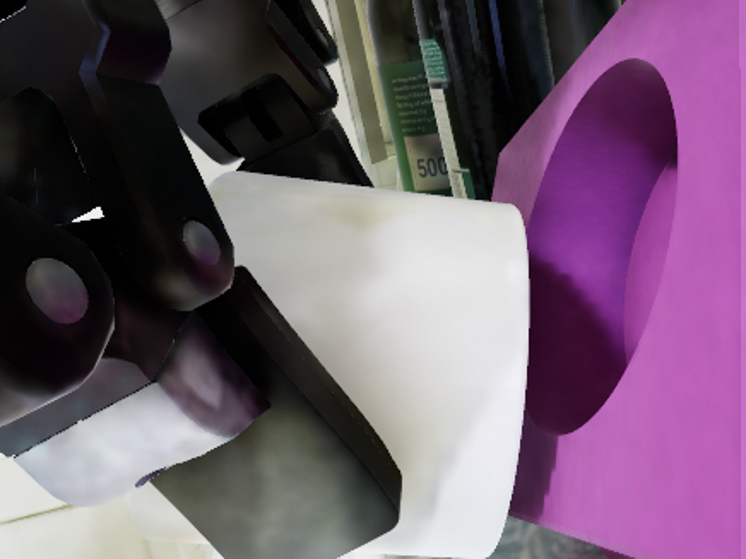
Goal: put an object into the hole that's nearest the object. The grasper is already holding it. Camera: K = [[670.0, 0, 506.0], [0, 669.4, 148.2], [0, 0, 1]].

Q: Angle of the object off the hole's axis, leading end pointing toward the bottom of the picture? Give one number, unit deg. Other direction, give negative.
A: -7
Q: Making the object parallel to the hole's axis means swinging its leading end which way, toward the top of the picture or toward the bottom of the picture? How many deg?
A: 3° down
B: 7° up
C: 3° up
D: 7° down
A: D
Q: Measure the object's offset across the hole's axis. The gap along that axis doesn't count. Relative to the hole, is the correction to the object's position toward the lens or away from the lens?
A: Toward the lens
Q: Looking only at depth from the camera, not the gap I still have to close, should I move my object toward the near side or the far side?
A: Toward the near side.
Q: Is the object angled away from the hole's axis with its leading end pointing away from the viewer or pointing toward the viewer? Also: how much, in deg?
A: 8° toward
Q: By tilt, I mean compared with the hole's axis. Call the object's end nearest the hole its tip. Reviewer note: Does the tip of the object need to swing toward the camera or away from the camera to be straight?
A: The tip needs to swing 8° away from the camera.
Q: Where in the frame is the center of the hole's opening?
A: (579,236)
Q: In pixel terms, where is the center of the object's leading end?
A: (499,368)
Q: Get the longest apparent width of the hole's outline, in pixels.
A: 384
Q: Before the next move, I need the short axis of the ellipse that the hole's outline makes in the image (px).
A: 141
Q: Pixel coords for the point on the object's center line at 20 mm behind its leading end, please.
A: (384,357)
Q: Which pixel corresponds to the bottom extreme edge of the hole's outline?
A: (540,429)
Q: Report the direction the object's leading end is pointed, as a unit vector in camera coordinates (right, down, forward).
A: [0.98, 0.13, 0.12]
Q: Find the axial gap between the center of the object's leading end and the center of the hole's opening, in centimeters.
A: 0.4
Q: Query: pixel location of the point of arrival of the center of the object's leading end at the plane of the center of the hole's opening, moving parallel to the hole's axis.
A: (523,372)
